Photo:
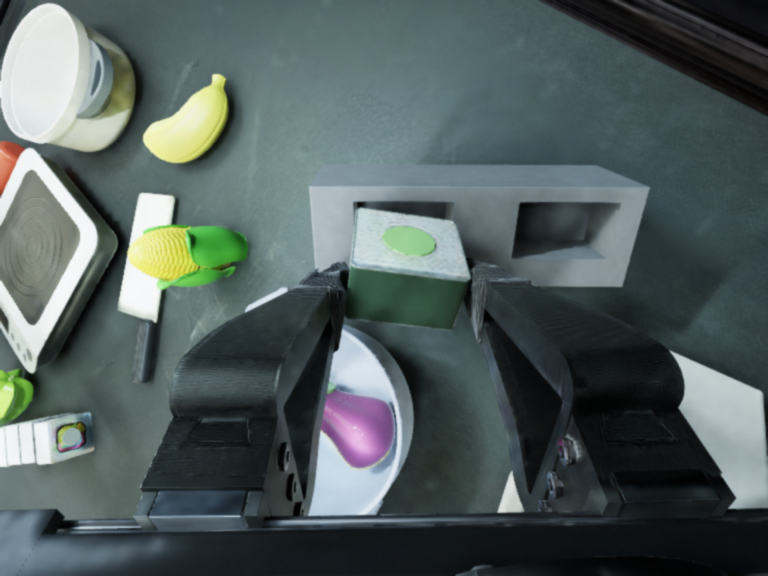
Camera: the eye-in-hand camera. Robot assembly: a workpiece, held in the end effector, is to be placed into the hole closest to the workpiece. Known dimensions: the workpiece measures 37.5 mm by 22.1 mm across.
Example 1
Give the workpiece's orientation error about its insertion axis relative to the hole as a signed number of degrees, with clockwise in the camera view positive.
9°
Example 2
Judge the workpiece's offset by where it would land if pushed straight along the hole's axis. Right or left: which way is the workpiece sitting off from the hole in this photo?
left
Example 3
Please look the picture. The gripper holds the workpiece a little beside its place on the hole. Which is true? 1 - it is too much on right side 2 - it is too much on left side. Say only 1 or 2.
2
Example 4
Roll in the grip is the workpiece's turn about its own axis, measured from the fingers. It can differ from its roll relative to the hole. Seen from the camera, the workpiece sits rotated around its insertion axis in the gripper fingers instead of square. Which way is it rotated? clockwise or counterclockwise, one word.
clockwise
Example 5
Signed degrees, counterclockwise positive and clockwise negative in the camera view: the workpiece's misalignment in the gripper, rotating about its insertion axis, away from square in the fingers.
-9°
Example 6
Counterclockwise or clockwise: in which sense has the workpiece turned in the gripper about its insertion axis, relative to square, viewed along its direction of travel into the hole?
Clockwise
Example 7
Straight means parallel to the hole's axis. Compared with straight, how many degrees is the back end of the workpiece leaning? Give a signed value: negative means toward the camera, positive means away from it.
+12°
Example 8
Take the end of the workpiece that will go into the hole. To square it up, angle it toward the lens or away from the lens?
Away from the lens
